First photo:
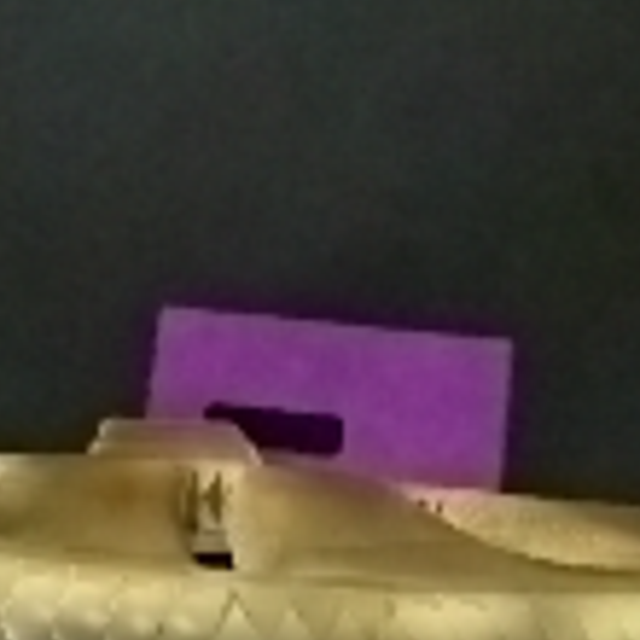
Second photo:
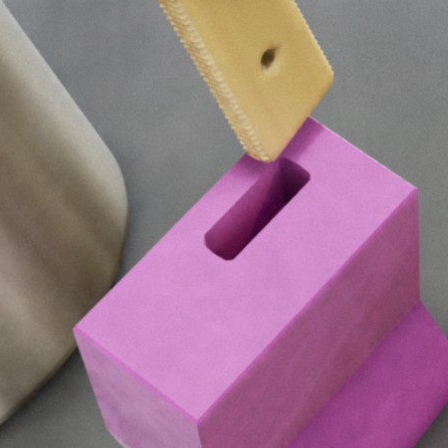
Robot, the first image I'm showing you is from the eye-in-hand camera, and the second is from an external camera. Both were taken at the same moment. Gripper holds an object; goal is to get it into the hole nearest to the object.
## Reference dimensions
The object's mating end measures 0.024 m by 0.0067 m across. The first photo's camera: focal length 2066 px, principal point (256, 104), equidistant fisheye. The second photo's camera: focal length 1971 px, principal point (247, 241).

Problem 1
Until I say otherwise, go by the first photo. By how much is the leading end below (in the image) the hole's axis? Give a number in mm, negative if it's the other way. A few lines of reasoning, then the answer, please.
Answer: Leading end at (169, 437), hole at (272, 430)
Gap along the axis ≈ 5.6 mm
Pushed straight in, it lands at (171, 445)
Its miss has a component of 13.8 px down in the image
Scale that way ≈ 5.41 px/mm
Offset = 13.8 / 5.41 = 2.6 mm
=> 2.6
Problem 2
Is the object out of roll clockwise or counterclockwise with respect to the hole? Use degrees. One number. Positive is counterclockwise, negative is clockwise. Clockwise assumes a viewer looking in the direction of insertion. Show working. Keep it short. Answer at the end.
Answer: Across its leading end, its midline runs from (168, 454) to (169, 419)
Matched to the hole, that would run from (167, 454) to (171, 419)
So it's rolled about 5° counterclockwise
=> 5
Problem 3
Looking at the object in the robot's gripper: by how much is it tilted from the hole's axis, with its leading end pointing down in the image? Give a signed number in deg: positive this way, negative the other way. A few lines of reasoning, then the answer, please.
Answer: Leading end at (169, 437)
50 mm back along its center line: (175, 442)
If it were straight, that would be at (146, 354)
The difference has a component of 84.9 px down in the image
At about 6.31 px/mm, that's 84.9 / 6.31 = 13.5 mm
Its tail end leans asin(13.5 / 50) = 16° that way, so its leading end points up in the image
=> -16
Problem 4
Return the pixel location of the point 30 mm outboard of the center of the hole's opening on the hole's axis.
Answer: (268, 384)
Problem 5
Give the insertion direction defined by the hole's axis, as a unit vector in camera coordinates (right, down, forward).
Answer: [0.03, 0.41, 0.91]
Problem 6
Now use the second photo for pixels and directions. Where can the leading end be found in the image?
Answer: (295, 120)
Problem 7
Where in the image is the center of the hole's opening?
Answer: (256, 208)
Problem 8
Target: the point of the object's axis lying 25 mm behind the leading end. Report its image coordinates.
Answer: (250, 41)
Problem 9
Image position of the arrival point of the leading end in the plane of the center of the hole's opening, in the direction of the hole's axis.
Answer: (297, 135)
